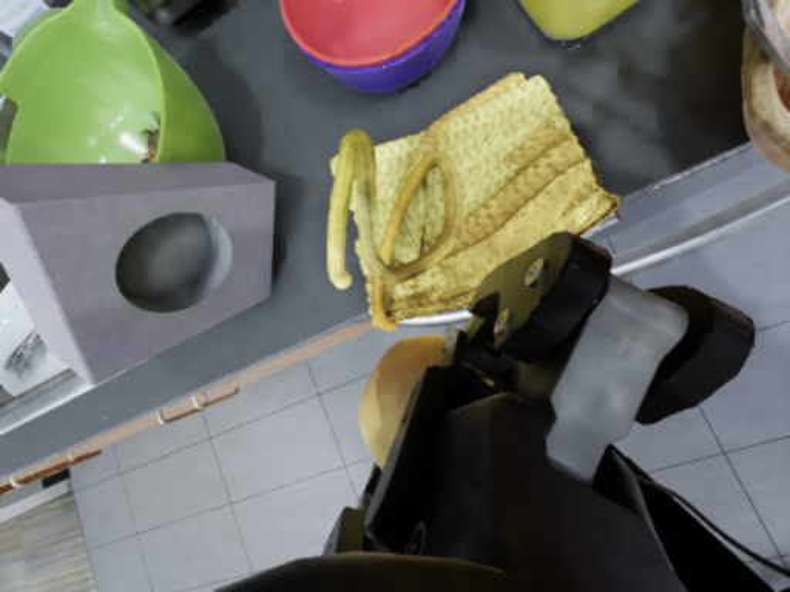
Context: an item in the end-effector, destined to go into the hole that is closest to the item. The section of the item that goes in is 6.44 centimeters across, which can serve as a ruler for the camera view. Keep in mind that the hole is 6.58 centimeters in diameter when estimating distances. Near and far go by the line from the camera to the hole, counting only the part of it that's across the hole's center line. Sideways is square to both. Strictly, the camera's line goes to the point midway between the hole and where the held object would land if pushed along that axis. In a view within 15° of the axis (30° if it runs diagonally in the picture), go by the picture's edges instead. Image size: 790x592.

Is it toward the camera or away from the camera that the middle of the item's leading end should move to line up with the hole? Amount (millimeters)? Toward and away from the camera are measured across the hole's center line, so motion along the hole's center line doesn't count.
Away, 3.1 mm

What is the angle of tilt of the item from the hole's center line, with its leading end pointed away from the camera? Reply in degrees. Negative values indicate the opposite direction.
-8
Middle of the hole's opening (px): (183, 264)
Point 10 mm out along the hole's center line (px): (195, 271)
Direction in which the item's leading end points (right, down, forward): [-0.89, -0.45, 0.09]
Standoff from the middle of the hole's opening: 133.8 mm
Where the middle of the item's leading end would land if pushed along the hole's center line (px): (179, 262)
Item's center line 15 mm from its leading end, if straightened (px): (399, 390)
